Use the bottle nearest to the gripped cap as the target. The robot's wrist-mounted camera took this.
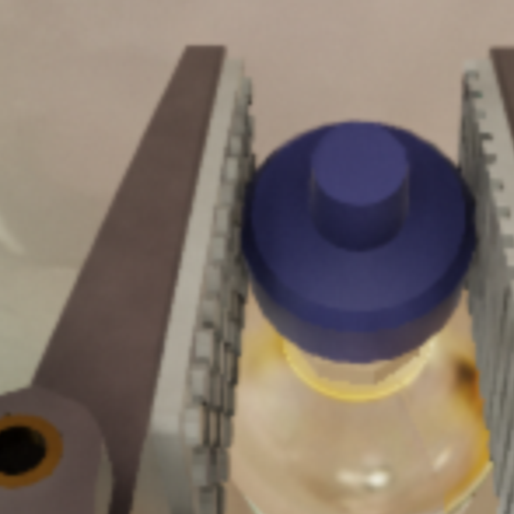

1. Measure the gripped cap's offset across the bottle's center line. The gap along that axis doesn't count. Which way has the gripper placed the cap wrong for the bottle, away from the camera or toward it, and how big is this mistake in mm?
Toward the camera, 4 mm.
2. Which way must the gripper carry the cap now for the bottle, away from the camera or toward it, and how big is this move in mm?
Away from the camera, 4 mm.
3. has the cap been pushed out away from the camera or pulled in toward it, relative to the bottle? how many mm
pulled in toward the camera, 4 mm
